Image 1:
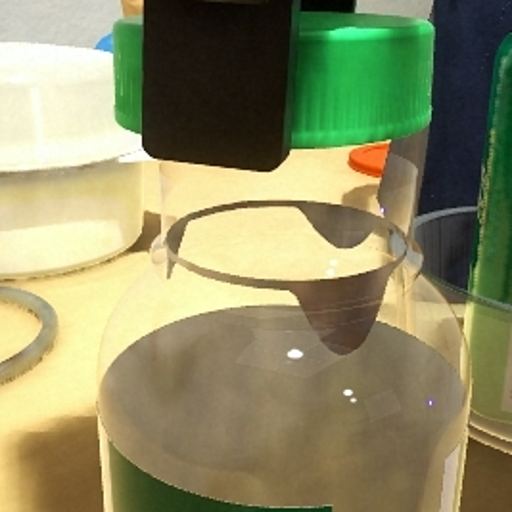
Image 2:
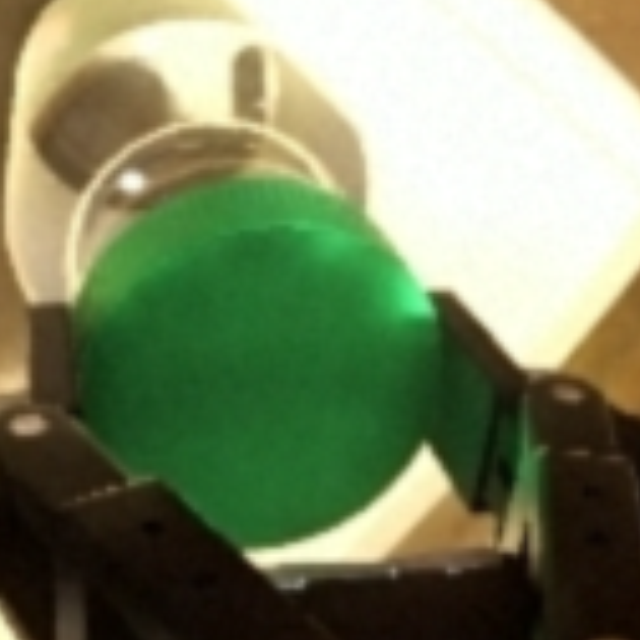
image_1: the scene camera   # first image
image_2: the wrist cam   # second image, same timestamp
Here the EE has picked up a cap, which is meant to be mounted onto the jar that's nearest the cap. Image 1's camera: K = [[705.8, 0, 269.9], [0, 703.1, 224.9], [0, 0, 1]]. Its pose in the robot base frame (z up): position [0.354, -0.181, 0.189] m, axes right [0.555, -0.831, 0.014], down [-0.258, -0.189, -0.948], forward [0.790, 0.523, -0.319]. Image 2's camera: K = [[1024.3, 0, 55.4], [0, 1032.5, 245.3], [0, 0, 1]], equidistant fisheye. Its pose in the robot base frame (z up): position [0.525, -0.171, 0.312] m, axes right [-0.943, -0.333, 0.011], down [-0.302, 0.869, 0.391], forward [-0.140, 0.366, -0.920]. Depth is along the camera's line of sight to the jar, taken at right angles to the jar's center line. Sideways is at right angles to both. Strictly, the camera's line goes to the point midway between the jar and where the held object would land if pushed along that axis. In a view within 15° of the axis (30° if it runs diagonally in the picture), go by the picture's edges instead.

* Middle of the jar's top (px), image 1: (286, 243)
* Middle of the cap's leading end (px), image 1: (272, 113)
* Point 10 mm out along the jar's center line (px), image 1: (287, 197)
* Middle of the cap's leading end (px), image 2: (245, 349)
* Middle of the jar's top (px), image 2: (213, 266)
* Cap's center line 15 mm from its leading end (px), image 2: (263, 397)
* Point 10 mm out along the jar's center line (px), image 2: (221, 289)
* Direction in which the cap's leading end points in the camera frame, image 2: [-0.03, -0.39, 0.92]
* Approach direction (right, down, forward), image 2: [-0.01, -0.39, 0.92]
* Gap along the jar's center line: 27.0 mm
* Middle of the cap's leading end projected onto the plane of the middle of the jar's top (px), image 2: (219, 280)
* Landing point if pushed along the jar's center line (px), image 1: (270, 244)

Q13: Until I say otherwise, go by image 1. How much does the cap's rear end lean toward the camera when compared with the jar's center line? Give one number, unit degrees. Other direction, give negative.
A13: 1

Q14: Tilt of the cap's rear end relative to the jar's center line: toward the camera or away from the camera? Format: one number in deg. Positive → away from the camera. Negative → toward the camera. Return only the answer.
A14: -1

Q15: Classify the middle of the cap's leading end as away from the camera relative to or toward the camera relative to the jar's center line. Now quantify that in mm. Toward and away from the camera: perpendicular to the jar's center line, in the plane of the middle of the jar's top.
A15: Toward, 0.8 mm
